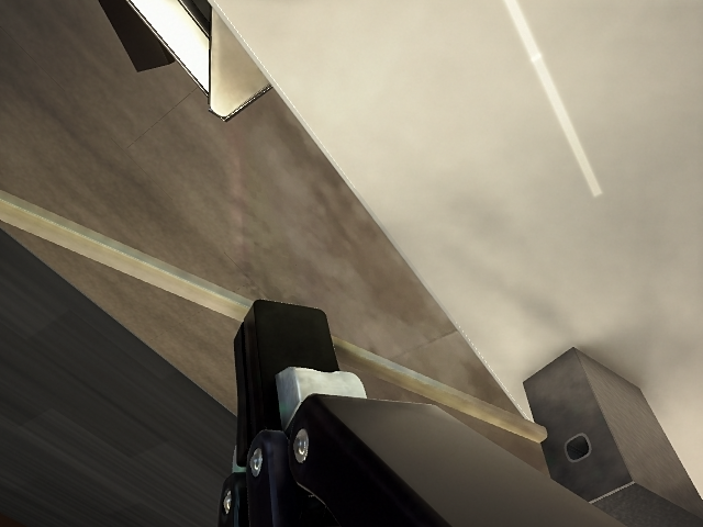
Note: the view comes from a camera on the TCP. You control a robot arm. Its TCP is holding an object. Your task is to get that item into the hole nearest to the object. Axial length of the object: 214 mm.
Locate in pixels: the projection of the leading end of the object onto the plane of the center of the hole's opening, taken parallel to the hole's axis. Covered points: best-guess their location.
[575, 453]

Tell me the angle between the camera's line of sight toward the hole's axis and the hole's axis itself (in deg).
42 degrees

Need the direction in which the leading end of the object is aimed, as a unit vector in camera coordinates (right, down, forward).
[0.88, 0.42, 0.23]

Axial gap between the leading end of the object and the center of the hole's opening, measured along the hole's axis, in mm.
16.5 mm

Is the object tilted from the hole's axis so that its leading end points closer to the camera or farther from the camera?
closer

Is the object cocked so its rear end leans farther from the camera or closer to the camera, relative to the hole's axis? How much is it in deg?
farther, 3 degrees

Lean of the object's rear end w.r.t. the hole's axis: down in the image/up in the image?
down

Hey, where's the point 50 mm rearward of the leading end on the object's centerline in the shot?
[413, 380]

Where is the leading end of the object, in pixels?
[541, 434]

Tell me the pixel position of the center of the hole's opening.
[577, 447]
